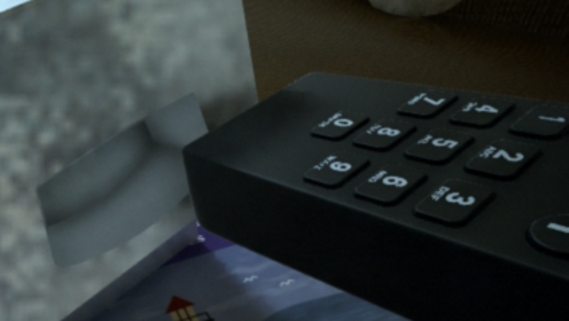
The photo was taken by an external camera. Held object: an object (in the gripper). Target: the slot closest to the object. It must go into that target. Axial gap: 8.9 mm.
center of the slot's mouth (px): (135, 181)
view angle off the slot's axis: 41°
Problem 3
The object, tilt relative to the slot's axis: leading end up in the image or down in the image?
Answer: up
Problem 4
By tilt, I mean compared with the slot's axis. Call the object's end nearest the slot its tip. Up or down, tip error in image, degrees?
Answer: Up 4°
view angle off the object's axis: 49°
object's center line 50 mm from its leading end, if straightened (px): (491, 193)
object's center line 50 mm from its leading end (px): (478, 211)
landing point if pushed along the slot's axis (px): (224, 144)
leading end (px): (253, 150)
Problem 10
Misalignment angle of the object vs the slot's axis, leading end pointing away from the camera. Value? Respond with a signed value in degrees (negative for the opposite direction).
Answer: 3
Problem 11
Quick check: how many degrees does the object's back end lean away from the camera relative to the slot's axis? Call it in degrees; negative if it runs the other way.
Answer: -3
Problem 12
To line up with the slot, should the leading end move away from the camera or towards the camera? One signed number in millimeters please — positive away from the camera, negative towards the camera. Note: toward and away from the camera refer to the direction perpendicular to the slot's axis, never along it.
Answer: -25.5
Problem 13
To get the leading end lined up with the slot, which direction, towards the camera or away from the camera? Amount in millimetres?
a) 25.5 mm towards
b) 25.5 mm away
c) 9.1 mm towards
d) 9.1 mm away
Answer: a
